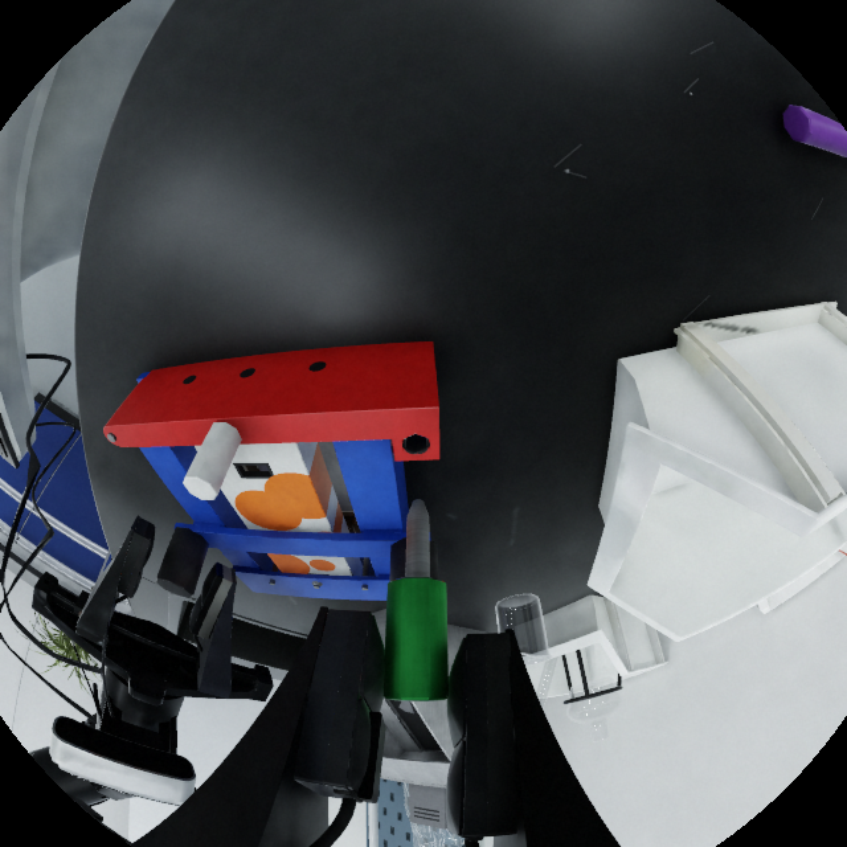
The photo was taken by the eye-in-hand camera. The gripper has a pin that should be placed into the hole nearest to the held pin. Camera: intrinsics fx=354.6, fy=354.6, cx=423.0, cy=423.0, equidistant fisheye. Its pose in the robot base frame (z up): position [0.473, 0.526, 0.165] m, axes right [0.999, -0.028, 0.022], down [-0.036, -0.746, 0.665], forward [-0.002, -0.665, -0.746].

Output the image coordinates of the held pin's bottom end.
(418, 501)
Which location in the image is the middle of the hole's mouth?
(416, 445)
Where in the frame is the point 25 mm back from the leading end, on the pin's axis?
(417, 587)
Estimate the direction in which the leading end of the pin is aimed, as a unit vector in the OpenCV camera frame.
[0.00, -0.74, 0.67]
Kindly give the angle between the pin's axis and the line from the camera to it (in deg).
60.3°
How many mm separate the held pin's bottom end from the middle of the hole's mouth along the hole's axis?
26.6 mm
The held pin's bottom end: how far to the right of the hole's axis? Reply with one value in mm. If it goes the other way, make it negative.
0.5
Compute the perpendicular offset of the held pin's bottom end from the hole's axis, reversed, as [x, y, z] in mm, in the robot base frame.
[-0.6, -4.6, 0.0]
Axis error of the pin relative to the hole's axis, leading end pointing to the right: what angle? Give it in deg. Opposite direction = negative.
1.4
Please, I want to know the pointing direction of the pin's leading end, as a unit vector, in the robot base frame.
[0.03, 0.11, -0.99]
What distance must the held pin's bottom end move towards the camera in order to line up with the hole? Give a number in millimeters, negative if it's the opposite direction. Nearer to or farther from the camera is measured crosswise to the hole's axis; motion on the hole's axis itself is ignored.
-4.6
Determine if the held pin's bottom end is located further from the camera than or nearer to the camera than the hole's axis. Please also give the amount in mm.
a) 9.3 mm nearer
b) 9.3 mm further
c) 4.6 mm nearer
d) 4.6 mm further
c
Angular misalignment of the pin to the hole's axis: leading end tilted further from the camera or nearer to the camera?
nearer
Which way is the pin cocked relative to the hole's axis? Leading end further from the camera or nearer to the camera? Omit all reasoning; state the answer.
nearer
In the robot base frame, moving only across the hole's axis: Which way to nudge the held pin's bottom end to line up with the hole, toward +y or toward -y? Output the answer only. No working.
-y
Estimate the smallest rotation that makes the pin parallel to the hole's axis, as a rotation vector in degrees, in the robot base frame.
[-6, 2, 0]
